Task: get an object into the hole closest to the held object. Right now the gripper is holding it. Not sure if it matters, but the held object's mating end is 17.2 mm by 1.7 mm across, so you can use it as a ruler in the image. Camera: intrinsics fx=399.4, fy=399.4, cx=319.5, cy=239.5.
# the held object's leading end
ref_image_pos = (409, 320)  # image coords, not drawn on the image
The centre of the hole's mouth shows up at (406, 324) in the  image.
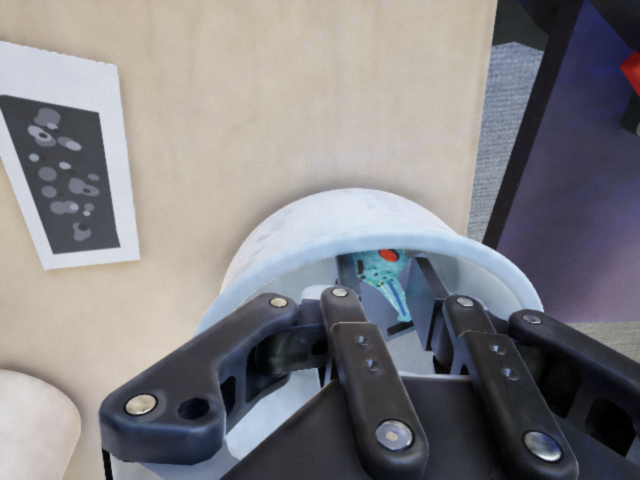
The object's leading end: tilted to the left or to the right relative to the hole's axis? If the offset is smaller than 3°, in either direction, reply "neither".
Left
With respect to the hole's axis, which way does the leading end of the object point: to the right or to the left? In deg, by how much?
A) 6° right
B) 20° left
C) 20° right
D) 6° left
D
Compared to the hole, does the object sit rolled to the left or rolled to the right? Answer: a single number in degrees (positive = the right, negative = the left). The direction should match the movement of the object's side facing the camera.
-1
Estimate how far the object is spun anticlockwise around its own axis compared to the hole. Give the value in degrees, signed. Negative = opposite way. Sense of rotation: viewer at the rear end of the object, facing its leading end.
-1
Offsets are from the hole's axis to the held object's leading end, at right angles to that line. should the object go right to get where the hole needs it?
no
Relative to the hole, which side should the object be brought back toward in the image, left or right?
Left
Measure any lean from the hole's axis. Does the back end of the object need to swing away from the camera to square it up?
Yes
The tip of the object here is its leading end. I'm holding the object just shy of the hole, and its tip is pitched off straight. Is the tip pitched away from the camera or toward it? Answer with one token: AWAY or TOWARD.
AWAY
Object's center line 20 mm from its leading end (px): (393, 293)
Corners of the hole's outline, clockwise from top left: (386, 328), (425, 312), (427, 320), (387, 336)
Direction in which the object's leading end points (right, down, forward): [0.46, 0.71, 0.53]
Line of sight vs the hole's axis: 45°
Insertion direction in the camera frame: [0.57, 0.68, 0.47]
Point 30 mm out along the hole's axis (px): (374, 285)
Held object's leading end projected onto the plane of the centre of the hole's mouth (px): (410, 322)
